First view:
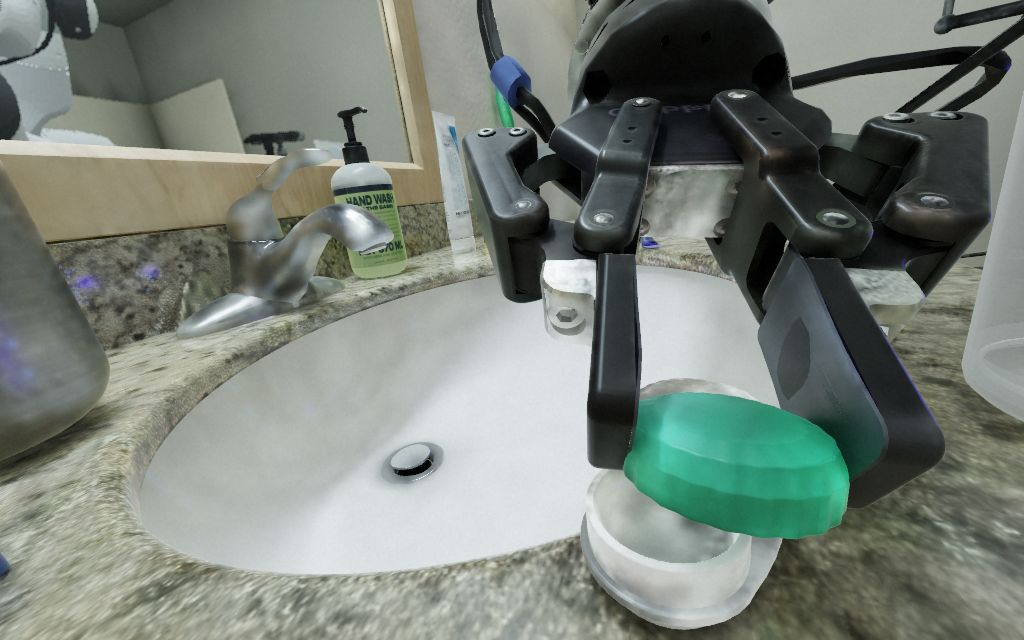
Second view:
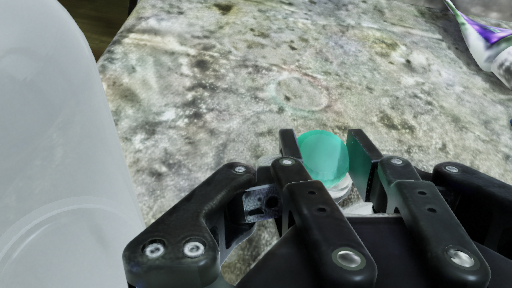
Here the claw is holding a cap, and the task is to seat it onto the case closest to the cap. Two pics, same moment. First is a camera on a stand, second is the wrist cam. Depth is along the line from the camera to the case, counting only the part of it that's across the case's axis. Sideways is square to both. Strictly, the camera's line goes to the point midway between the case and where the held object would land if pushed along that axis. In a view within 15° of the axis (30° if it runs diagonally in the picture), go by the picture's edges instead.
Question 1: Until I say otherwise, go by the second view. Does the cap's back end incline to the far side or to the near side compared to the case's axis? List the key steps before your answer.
If it were straight, the cap would be seen about 40° from end-on
It's seen about 28° from end-on
Its back end leans 40 - 28 = 12° to the near side, so its bottom points to the far side
=> Near side
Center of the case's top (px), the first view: (662, 502)
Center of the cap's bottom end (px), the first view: (719, 473)
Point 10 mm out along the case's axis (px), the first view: (662, 454)
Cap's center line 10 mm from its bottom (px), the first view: (723, 415)
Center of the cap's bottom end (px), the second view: (317, 161)
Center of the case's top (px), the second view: (329, 170)
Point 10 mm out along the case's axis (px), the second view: (335, 159)
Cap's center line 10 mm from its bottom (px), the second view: (321, 152)
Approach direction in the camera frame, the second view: [-0.12, 0.62, 0.77]
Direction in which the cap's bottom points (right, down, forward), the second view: [-0.04, 0.48, 0.88]
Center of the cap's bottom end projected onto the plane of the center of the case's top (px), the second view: (314, 168)
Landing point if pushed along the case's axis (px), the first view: (717, 507)
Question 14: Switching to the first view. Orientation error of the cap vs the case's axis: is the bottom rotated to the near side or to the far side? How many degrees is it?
Near side, 11 degrees
